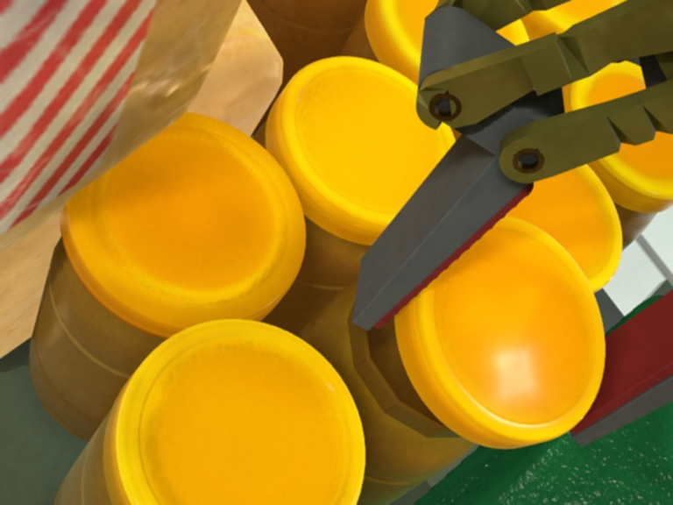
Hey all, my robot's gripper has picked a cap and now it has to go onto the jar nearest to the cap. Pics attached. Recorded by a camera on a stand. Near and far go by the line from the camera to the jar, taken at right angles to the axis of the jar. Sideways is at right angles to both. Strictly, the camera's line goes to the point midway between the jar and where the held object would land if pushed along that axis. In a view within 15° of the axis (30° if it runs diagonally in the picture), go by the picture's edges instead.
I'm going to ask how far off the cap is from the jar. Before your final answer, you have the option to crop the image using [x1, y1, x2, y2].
[283, 115, 673, 505]
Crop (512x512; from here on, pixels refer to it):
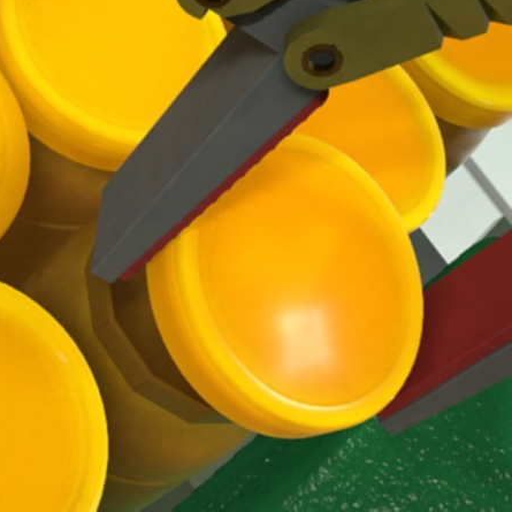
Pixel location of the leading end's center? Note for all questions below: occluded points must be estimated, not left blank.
[275, 285]
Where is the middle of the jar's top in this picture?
[214, 291]
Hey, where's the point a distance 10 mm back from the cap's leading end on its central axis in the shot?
[307, 273]
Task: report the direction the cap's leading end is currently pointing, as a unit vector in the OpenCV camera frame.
[-0.46, 0.30, 0.83]
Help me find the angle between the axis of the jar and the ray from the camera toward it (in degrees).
38°
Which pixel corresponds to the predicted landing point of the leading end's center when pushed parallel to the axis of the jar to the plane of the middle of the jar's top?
[237, 309]
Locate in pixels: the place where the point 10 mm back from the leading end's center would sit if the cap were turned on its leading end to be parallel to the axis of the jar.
[304, 266]
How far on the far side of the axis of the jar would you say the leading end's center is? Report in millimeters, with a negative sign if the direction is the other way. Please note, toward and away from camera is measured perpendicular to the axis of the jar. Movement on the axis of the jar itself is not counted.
2.3
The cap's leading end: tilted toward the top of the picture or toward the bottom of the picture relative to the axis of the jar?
Up
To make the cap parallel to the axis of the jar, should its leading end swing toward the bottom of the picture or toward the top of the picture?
Down
